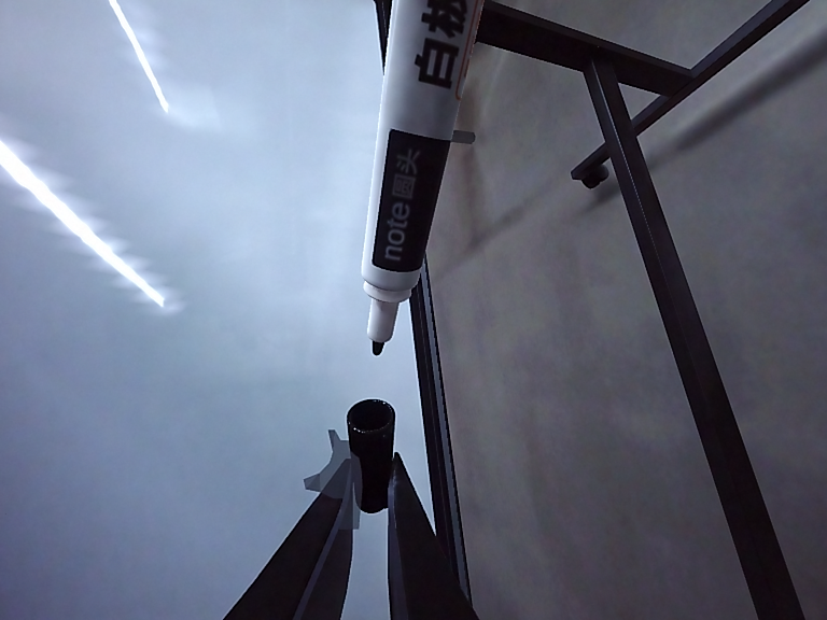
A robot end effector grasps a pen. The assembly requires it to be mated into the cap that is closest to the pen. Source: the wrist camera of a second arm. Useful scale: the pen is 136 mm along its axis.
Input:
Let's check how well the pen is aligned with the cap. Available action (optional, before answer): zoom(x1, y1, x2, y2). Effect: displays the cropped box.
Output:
zoom(260, 210, 500, 450)
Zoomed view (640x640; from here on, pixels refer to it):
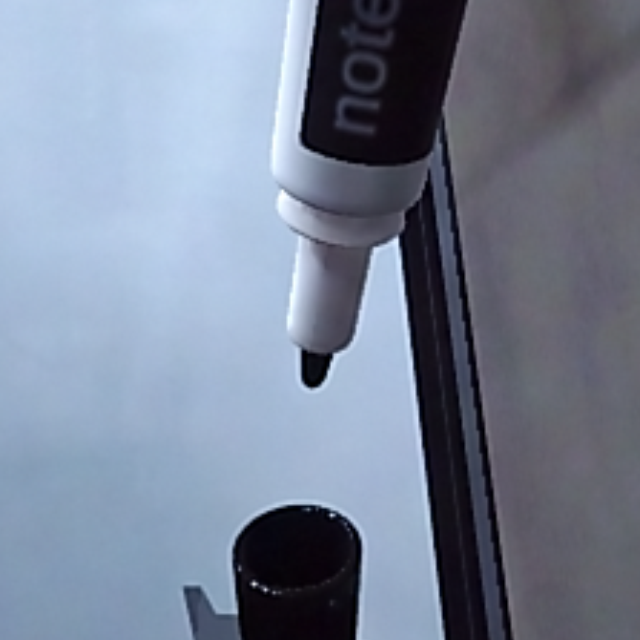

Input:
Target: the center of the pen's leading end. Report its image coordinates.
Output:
(311, 386)

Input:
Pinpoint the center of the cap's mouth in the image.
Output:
(297, 546)

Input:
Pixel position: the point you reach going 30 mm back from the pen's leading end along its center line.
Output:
(353, 147)

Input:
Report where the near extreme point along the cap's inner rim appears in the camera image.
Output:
(297, 586)

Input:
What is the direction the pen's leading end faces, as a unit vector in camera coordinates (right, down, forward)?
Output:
[-0.19, 0.83, 0.53]

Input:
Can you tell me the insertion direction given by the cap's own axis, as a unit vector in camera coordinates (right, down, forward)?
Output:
[-0.05, 0.91, 0.42]

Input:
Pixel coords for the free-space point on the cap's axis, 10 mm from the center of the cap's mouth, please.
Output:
(297, 473)

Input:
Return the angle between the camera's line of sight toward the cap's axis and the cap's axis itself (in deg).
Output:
47°

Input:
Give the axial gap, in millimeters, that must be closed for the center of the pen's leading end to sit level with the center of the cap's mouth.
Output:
15 mm

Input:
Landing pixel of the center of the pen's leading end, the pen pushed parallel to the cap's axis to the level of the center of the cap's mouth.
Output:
(311, 489)

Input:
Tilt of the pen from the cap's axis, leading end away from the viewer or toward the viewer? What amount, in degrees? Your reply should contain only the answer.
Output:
Away, 8°

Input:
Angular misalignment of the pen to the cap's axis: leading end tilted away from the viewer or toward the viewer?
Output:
Away

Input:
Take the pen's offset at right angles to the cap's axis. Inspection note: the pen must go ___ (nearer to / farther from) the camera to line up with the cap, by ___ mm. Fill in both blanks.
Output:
Nearer to, 9 mm

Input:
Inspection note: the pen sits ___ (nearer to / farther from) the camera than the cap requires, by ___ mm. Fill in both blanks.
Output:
Farther from, 9 mm

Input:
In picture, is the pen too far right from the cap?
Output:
Yes
